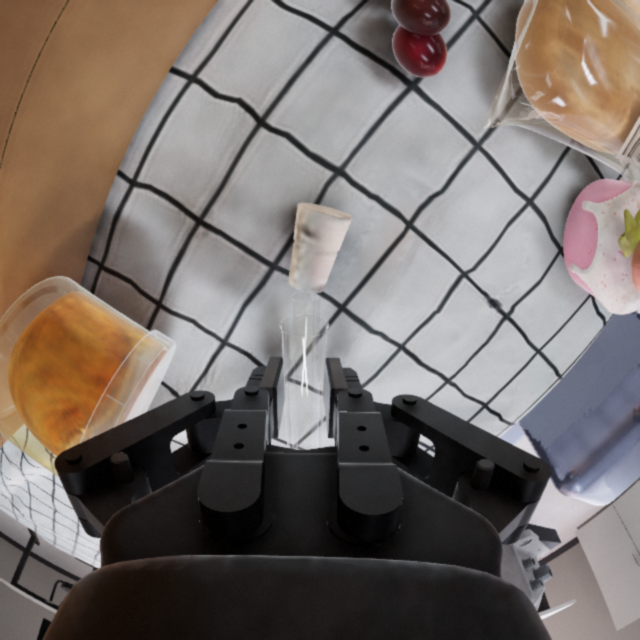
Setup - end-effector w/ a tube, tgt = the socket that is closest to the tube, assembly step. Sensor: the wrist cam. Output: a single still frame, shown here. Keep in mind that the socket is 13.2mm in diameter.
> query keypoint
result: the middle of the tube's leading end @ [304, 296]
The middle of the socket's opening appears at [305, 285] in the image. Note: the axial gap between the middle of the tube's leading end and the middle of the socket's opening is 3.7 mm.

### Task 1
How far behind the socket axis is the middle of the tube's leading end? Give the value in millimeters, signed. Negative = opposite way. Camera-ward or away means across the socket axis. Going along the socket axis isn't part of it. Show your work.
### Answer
Leading end at [304, 296], socket at [305, 285]
Gap along the axis ≈ 3.7 mm
Pushed straight in, it lands at [306, 288]
Its miss has a component of 2.5 px toward the viewer
Scale that way ≈ 0.89 px/mm
Offset = 2.5 / 0.89 = 2.8 mm
=> -2.8
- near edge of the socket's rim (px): [304, 291]
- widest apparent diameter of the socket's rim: 32 px
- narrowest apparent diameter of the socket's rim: 11 px
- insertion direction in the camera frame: [0.24, -0.87, -0.44]
